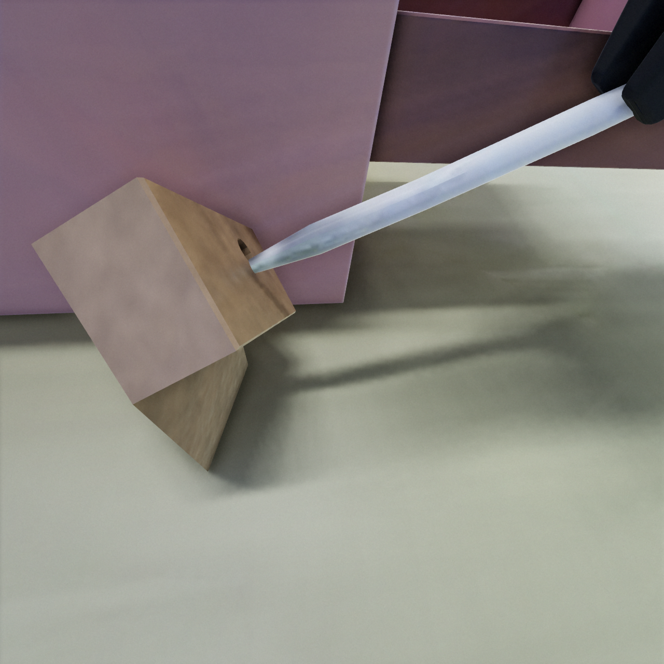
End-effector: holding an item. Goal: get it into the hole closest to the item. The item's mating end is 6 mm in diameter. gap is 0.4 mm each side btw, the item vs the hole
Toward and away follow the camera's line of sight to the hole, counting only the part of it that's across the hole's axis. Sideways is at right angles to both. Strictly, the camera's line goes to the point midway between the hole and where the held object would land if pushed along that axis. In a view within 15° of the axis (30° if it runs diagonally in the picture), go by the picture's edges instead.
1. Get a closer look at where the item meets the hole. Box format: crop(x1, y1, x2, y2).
crop(200, 140, 400, 340)
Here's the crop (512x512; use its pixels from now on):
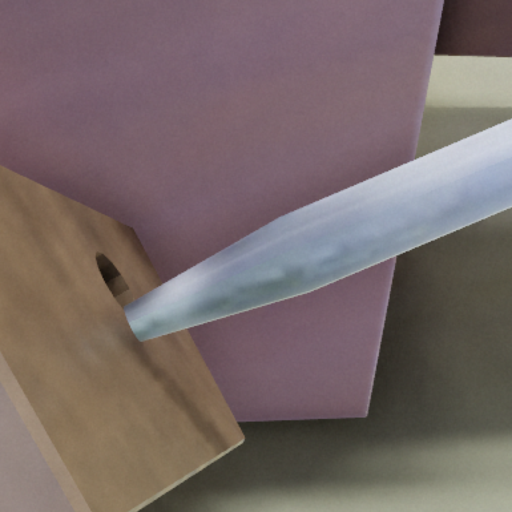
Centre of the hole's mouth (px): [118, 286]
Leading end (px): [132, 324]
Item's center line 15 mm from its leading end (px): [294, 253]
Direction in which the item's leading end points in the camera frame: [-0.92, 0.40, 0.02]
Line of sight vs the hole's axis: 76°
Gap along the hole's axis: 1.1 mm
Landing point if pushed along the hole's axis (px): [121, 330]
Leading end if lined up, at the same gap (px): [127, 280]
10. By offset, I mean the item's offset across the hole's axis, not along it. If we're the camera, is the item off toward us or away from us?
toward us
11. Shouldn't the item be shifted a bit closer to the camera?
No
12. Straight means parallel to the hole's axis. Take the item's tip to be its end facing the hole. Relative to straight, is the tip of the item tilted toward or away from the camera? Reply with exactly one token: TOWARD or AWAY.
TOWARD
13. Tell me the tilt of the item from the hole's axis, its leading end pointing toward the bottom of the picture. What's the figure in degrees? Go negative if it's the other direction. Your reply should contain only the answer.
-5
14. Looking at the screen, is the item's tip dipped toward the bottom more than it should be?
No
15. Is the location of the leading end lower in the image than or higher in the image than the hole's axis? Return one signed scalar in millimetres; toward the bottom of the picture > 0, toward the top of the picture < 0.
3.4
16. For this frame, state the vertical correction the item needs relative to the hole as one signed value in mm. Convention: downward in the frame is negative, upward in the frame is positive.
+3.4 mm
